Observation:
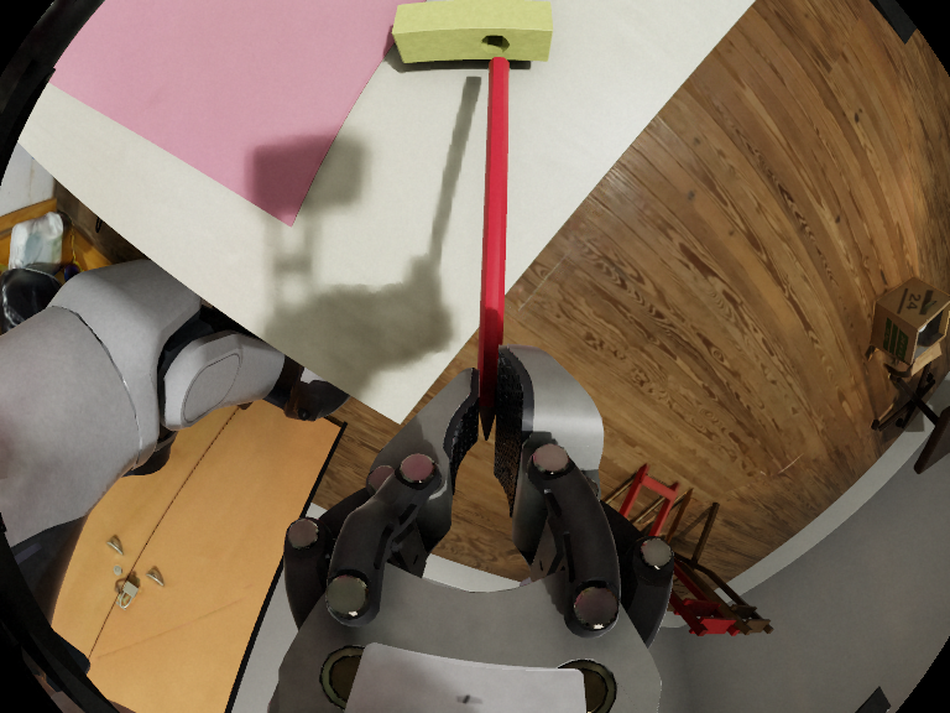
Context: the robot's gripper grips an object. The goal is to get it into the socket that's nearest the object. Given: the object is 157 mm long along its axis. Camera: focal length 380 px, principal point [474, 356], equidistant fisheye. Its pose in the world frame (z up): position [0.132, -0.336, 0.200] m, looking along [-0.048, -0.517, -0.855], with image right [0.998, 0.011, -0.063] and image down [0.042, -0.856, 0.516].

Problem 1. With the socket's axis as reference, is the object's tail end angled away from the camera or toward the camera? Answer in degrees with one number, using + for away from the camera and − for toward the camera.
-2
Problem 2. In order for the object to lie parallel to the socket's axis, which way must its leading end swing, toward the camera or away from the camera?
toward
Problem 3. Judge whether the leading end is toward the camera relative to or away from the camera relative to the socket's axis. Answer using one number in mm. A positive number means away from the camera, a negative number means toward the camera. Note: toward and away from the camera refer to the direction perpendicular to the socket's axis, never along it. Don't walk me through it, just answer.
1.7
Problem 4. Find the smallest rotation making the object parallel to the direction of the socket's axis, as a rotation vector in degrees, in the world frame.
[2, 0, 0]
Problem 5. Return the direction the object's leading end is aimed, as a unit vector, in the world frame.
[0.00, 0.87, -0.49]
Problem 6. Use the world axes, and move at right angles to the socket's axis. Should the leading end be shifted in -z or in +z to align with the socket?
+z
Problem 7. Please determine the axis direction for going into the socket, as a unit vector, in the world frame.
[0.00, 0.89, -0.46]
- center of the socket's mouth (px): [494, 44]
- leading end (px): [499, 62]
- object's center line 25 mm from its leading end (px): [498, 105]
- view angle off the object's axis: 48°
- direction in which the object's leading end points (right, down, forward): [0.04, -1.00, -0.03]
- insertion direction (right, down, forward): [0.04, -1.00, -0.06]
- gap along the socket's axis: 10.2 mm
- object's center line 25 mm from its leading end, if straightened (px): [498, 106]
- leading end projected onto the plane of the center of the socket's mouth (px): [499, 46]
